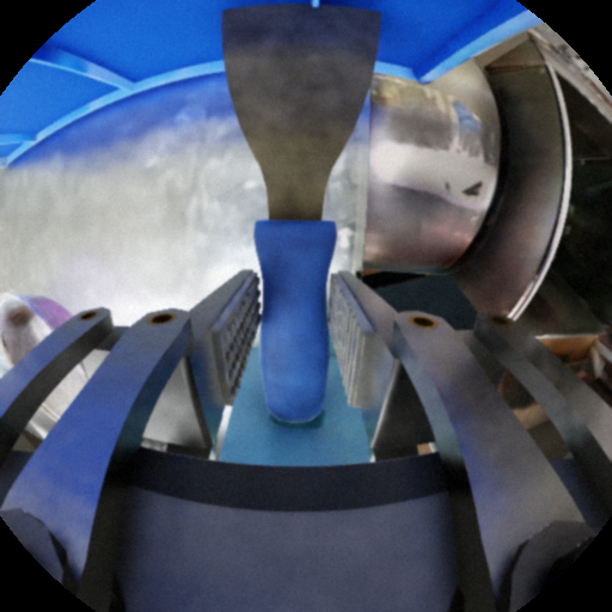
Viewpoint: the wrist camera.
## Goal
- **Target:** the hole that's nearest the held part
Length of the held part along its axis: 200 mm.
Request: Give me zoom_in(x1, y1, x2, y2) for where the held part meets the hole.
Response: zoom_in(130, 190, 460, 520)
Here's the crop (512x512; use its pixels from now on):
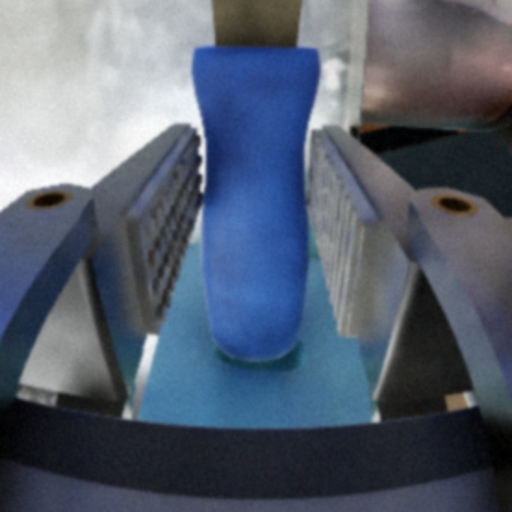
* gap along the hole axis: 2 mm
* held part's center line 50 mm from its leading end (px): (254, 242)
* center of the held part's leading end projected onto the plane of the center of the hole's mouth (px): (254, 355)
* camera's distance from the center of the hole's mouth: 15.3 cm
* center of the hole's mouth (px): (260, 349)
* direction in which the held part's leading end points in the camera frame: [-0.02, 0.90, 0.44]

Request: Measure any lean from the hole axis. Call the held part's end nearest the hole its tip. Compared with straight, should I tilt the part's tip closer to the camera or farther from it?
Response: Closer to the camera.

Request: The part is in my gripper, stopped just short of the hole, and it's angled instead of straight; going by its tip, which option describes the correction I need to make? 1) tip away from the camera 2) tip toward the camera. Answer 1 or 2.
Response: 2

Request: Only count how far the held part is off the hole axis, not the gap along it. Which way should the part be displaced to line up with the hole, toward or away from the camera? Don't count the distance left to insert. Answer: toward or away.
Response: away

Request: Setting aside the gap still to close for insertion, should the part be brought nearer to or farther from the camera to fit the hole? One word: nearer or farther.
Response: farther

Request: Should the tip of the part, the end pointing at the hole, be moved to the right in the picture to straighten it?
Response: No
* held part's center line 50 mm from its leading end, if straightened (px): (278, 243)
